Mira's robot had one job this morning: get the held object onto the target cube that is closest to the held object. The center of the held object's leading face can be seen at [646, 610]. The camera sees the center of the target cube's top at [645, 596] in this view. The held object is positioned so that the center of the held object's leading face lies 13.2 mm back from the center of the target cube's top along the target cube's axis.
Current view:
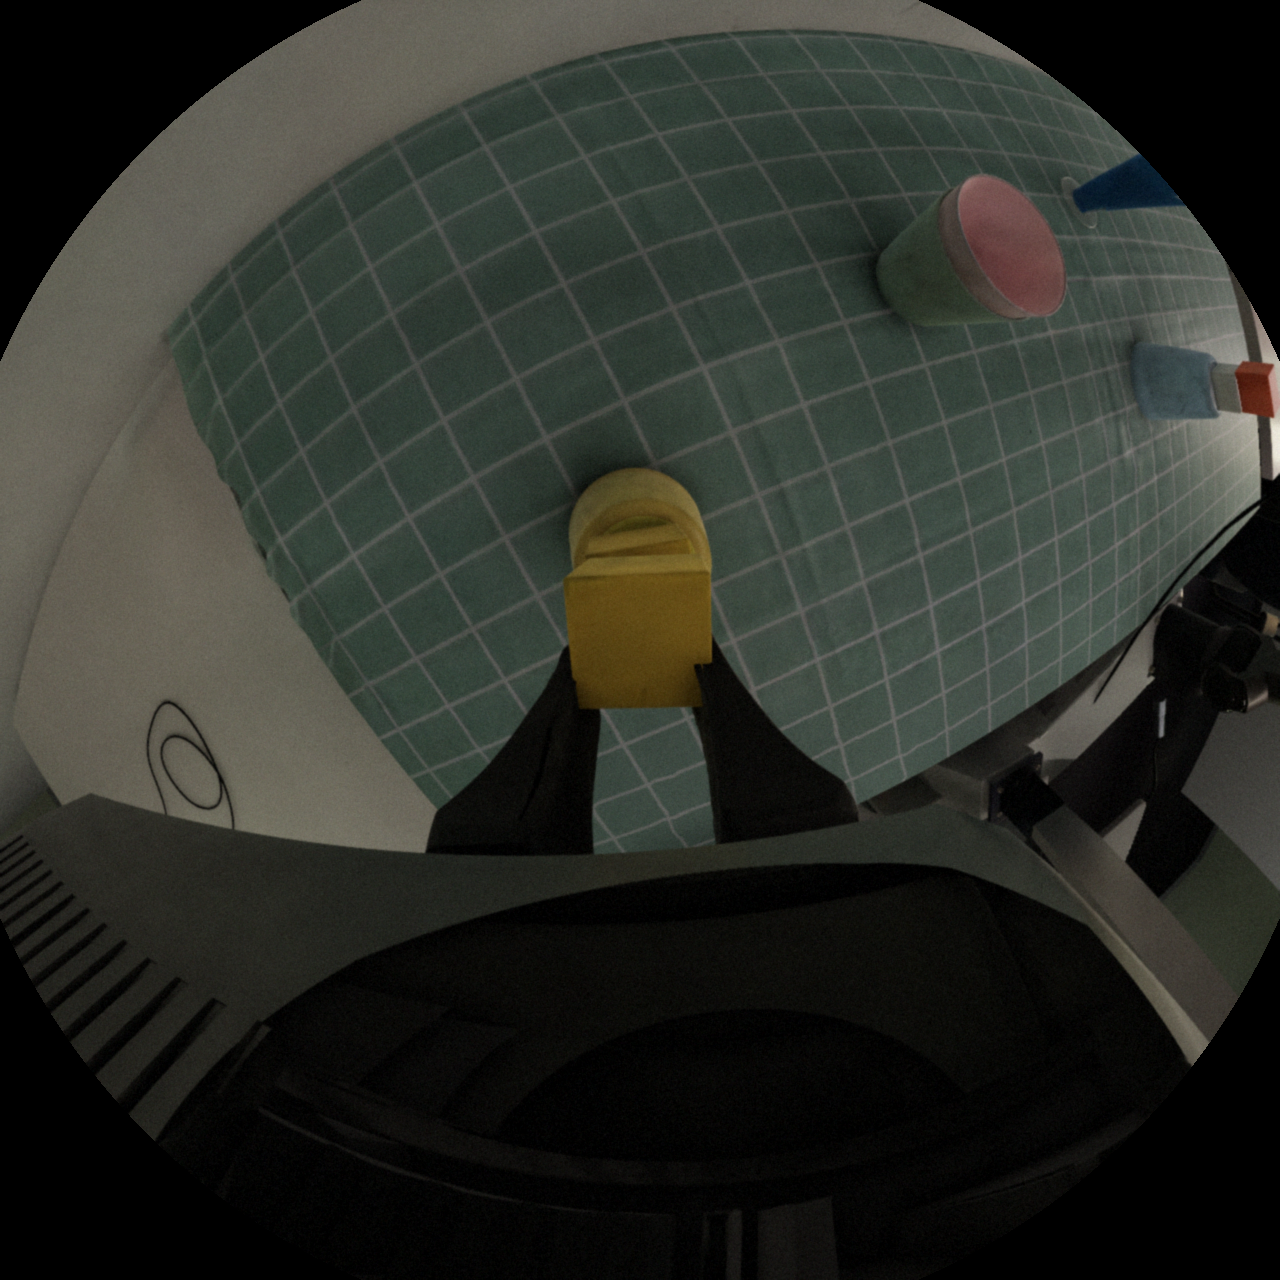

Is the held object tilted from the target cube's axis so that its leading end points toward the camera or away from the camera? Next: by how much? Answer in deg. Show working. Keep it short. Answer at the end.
If it were straight, the held object would be seen about 19° from end-on
It's seen about 14° from end-on
Its rear end leans 19 - 14 = 5° toward the camera, so its leading end points away from the camera
Final answer: Away, 5°

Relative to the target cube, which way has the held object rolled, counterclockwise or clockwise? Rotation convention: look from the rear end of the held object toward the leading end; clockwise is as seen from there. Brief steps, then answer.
Across its leading end, its midline runs from [591, 612] to [703, 608]
Matched to the target cube, that would run from [592, 617] to [702, 602]
So it's rolled about 6° clockwise
Final answer: Clockwise

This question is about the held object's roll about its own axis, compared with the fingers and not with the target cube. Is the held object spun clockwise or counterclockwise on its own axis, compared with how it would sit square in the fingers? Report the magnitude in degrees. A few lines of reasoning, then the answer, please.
Across its leading end, its midline runs from [591, 612] to [703, 608]
Square in the fingers, that would run from [592, 617] to [702, 603]
So it's rolled about 5° clockwise
Final answer: Clockwise, 5°

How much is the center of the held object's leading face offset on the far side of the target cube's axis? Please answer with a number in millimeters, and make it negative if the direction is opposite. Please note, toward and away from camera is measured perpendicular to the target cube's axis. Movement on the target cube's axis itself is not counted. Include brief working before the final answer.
Leading end at [646, 610], target cube at [645, 596]
Gap along the axis ≈ 13.2 mm
Pushed straight on, it lands at [644, 597]
Its miss has a component of 1.4 px away from the camera
Scale that way ≈ 2.84 px/mm
Offset = 1.4 / 2.84 = 0.5 mm
Final answer: 0.5

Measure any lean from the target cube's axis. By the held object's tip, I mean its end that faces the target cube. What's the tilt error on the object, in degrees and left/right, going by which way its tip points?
5° right

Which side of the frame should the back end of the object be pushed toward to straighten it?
Right
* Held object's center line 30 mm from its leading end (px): [640, 638]
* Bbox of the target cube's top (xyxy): [583, 537, 702, 651]
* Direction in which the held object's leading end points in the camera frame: [0.07, -0.30, 0.95]
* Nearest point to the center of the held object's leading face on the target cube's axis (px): [647, 608]
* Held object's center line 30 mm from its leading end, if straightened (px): [653, 648]
